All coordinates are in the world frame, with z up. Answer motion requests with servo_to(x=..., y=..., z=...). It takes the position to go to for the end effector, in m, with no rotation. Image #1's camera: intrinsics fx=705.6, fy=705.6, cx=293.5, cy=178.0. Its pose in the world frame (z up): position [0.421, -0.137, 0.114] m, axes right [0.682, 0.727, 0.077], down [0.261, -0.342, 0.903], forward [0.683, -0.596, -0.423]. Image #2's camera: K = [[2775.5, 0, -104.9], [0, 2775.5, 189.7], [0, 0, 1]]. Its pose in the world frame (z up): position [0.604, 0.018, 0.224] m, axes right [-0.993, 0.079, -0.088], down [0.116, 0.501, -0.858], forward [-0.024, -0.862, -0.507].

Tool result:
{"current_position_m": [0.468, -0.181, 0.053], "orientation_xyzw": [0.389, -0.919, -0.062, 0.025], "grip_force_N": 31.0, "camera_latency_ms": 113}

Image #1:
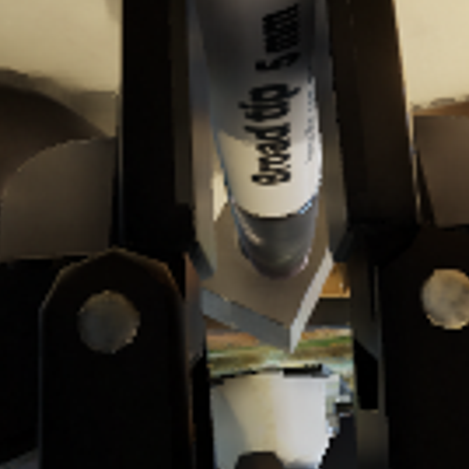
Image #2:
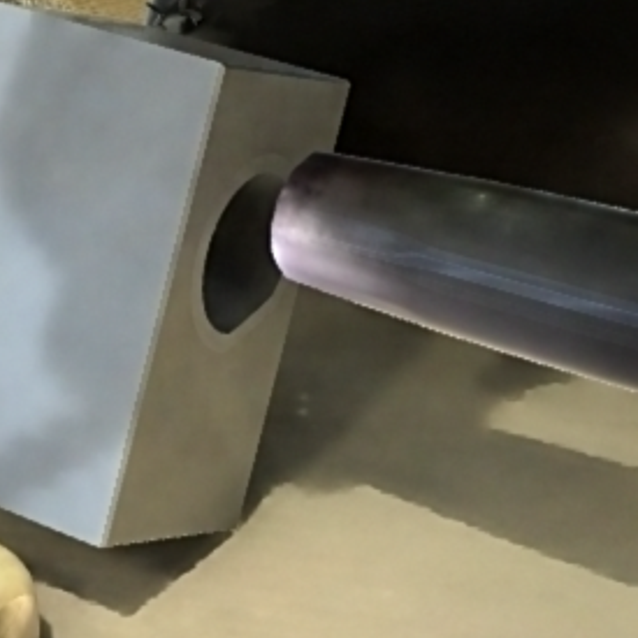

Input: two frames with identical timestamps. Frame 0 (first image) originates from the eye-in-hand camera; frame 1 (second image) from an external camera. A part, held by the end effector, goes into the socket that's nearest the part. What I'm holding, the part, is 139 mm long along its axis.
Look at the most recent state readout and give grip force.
31.0 N
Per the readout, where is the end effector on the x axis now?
0.468 m
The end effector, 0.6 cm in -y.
servo_to(x=0.468, y=-0.187, z=0.053)
